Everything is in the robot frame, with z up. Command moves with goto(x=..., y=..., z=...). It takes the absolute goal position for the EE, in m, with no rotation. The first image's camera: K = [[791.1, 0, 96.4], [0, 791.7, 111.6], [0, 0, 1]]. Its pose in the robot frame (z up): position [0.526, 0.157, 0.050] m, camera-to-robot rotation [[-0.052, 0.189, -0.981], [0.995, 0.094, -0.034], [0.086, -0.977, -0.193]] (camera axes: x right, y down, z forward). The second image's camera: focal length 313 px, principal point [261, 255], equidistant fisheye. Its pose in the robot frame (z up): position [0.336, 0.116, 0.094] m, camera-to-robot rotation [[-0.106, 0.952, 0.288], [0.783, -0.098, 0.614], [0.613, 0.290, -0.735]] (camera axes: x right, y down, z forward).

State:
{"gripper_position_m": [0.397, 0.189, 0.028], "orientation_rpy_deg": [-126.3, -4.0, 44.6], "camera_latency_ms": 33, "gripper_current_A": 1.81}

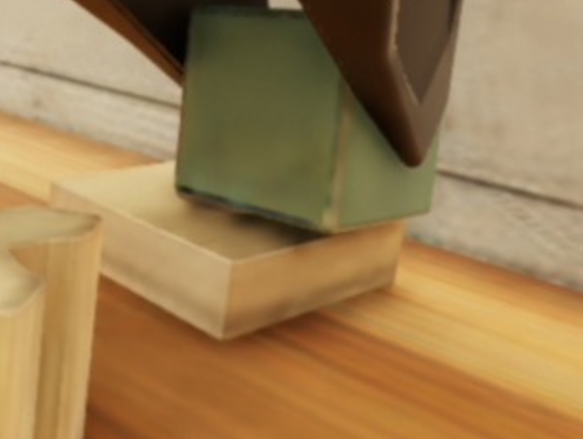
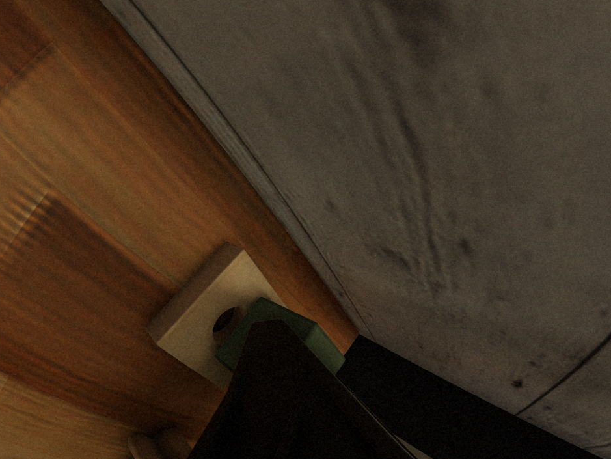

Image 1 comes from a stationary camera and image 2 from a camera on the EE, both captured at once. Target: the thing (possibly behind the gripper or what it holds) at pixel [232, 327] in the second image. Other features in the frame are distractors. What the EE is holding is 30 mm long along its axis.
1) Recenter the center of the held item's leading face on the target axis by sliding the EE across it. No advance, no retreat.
goto(x=0.388, y=0.179, z=0.028)

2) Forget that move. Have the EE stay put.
goto(x=0.397, y=0.189, z=0.028)
